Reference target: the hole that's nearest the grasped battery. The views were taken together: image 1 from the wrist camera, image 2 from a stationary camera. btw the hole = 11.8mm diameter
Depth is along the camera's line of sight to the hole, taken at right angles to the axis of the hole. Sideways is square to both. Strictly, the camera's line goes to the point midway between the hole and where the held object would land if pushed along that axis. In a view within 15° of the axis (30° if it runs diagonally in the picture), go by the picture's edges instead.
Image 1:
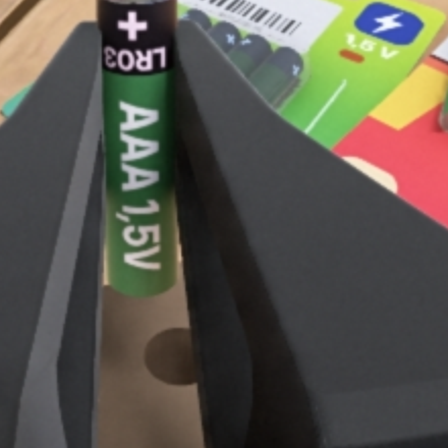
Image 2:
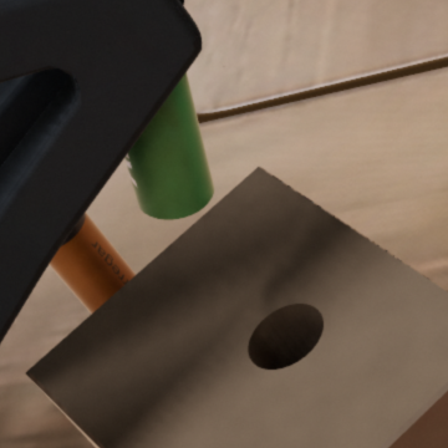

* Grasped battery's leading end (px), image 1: (142,278)
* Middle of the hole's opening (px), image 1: (180,356)
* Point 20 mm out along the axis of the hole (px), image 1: (184,287)
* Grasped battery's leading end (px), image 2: (176,198)
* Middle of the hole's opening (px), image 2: (285,336)
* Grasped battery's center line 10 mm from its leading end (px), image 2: (160,137)
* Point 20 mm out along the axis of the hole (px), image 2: (218,244)
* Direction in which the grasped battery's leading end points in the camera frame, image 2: [0.07, 0.73, 0.68]
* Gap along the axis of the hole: 25 mm
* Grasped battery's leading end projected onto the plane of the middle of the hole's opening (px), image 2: (263,315)
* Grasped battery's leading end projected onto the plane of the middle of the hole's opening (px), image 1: (142,367)

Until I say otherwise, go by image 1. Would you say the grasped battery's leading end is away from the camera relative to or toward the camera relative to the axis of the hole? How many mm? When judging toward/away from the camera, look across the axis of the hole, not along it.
Toward, 3 mm

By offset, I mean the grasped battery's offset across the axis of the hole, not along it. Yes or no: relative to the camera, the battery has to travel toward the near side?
No

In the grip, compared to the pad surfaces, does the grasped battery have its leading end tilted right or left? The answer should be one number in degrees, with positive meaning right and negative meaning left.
0.1

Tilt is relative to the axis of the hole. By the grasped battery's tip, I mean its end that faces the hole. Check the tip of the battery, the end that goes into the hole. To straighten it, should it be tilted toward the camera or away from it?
Away from it

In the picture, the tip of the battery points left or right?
right

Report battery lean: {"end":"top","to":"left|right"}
{"end":"top","to":"left"}

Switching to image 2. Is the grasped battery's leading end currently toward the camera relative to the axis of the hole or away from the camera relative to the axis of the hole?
Away

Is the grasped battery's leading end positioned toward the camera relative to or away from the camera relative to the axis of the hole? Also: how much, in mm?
Away, 7 mm

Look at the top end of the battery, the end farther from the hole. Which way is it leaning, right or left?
Right

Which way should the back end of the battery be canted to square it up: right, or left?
It should be canted left.
